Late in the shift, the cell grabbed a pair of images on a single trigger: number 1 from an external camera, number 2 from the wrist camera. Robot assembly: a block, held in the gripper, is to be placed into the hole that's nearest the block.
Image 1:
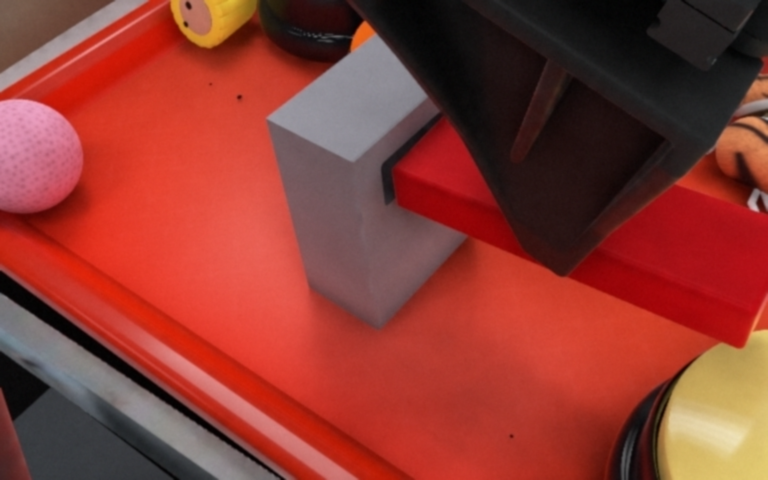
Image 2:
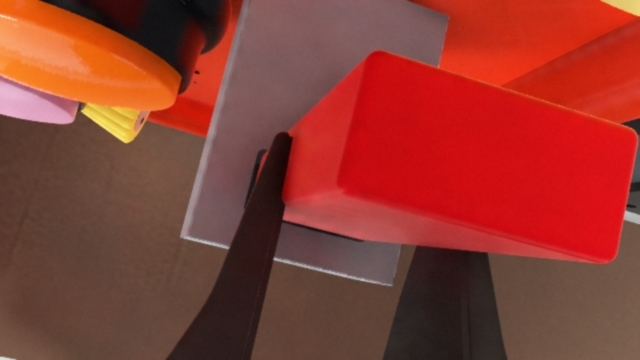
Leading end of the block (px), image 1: [422, 156]
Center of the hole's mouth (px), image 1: [418, 154]
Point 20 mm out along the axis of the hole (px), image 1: [479, 183]
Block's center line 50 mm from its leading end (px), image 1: [596, 221]
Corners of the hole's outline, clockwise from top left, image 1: [380, 165], [450, 101], [451, 144], [385, 207]
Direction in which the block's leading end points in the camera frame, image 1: [-0.80, -0.36, 0.47]
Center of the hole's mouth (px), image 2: [312, 196]
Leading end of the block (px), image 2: [314, 197]
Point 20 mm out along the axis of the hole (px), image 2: [337, 189]
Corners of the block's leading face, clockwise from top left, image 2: [262, 152], [378, 184], [365, 240], [247, 210]
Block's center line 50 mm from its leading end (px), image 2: [376, 184]
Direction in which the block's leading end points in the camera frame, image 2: [-0.20, 0.07, 0.98]
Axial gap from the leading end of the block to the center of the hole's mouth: 1.8 mm
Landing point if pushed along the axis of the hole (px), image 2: [312, 197]
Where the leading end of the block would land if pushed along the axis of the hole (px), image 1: [417, 153]

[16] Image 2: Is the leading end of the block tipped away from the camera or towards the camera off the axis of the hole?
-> Away

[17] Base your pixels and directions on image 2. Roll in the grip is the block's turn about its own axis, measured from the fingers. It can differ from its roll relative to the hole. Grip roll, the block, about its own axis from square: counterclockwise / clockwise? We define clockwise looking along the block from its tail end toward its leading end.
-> Clockwise

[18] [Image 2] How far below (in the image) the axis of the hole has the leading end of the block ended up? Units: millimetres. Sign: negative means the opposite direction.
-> +0.3
